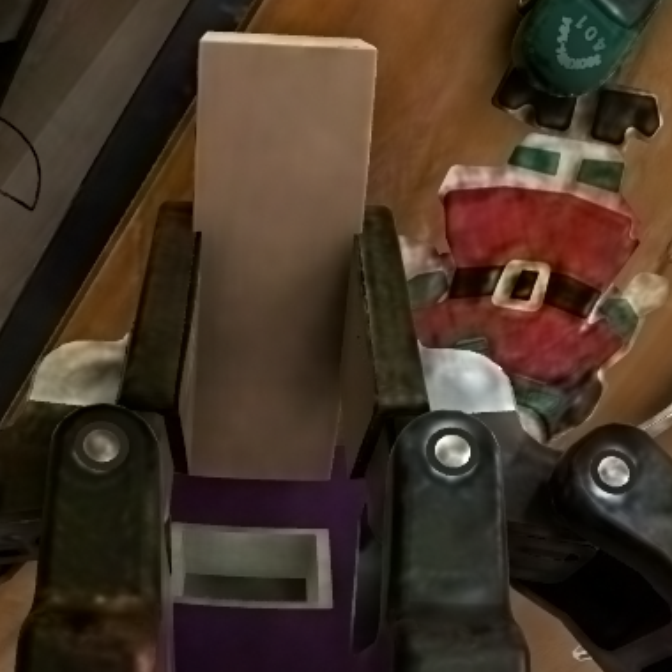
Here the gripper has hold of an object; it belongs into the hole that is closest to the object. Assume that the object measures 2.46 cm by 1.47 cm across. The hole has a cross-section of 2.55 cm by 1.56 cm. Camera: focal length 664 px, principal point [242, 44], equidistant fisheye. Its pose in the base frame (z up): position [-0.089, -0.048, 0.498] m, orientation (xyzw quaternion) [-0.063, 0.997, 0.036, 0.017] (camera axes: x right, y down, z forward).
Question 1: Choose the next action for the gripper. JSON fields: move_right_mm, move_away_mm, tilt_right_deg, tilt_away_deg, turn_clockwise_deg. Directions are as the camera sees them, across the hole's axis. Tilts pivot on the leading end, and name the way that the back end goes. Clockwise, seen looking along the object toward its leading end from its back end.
{"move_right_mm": -0.1, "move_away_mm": -14.6, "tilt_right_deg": 0, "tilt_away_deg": -11, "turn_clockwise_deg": 1}
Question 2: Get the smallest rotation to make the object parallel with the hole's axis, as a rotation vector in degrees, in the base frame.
[-11, -1, 0]
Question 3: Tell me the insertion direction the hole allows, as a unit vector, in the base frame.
[-0.08, 0.97, -0.21]
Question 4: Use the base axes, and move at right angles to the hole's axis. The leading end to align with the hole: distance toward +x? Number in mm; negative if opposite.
0.3
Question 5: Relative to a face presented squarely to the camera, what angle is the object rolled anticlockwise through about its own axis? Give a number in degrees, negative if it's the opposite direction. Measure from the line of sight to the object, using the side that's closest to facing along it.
3
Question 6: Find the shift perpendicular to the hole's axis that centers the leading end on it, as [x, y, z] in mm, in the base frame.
[0.3, 3.1, 14.2]
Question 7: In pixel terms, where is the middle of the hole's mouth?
[248, 566]
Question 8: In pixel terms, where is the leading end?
[258, 454]
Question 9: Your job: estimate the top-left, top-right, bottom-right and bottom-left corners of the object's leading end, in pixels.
[194, 426], [323, 431], [330, 481], [187, 476]
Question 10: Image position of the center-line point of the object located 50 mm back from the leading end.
[277, 202]
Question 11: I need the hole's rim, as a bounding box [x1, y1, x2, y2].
[174, 528, 319, 601]
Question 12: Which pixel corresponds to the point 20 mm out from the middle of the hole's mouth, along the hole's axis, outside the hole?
[253, 511]
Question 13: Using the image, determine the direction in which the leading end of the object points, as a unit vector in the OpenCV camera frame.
[-0.05, 0.99, 0.10]
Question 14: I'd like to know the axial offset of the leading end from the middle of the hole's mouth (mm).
18.0 mm
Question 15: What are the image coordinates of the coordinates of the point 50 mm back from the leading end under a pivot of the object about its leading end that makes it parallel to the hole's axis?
[275, 229]
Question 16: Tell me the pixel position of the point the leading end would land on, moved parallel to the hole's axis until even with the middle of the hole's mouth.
[254, 506]
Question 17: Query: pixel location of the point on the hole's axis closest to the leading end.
[252, 517]
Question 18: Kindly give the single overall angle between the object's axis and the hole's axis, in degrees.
11°
